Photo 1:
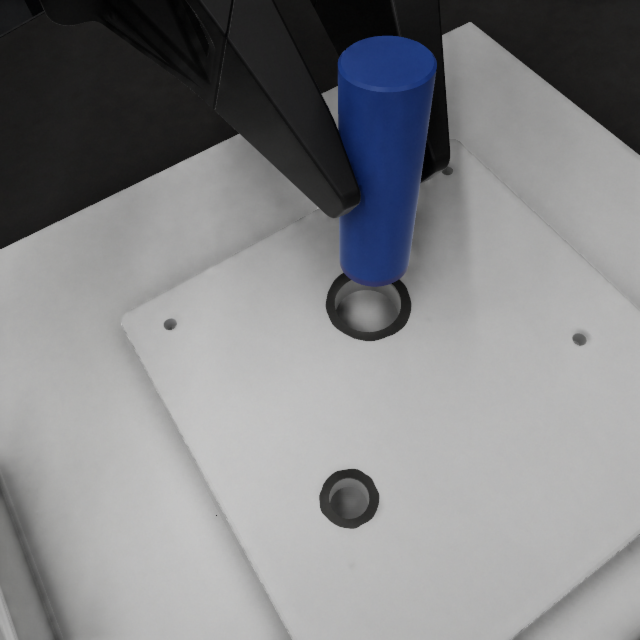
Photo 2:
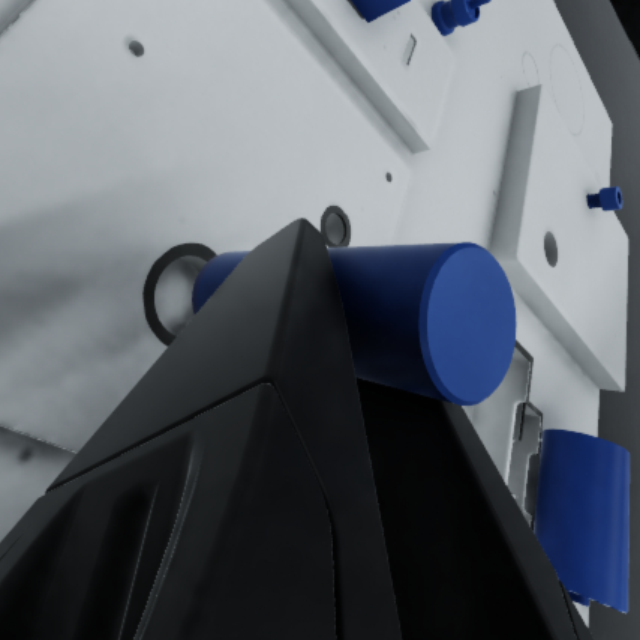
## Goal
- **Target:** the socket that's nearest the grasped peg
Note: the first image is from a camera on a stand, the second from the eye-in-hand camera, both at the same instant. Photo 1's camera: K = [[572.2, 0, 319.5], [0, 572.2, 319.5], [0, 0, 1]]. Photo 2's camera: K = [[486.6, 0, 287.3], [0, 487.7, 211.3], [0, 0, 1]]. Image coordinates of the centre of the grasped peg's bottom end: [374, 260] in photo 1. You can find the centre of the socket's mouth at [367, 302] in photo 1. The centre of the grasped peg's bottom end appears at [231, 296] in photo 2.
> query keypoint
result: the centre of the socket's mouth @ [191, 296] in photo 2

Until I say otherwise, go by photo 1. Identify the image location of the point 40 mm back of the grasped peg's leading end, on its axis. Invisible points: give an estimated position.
[384, 110]
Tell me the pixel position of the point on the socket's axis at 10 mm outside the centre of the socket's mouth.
[369, 282]
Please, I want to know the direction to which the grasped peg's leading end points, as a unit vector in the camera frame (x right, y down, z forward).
[0.03, 0.58, 0.82]
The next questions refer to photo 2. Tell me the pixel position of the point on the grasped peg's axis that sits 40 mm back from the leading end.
[401, 314]
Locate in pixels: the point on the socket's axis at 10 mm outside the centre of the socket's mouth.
[219, 296]
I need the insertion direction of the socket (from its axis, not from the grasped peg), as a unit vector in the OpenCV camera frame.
[-0.67, 0.13, 0.73]
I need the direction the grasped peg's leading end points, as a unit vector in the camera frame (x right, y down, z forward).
[-0.59, 0.09, 0.81]
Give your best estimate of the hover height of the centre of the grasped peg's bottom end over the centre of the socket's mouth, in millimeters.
16.8 mm
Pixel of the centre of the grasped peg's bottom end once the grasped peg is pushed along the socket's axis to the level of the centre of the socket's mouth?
[184, 296]
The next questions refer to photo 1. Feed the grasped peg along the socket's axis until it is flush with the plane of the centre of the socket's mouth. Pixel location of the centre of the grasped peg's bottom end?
[371, 297]
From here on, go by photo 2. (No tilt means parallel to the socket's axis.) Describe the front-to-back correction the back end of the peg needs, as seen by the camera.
Leaning away from the camera
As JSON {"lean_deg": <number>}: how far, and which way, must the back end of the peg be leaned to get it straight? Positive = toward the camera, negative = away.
{"lean_deg": -6.6}
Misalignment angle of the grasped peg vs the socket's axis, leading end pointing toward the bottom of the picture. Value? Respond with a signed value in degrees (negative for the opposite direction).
-3.2
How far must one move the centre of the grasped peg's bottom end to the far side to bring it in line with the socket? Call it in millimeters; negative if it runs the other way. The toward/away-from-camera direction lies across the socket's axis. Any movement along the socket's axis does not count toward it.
1.8
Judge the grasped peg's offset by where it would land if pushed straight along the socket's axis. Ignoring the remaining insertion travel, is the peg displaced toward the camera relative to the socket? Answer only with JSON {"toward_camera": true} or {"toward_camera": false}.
{"toward_camera": true}
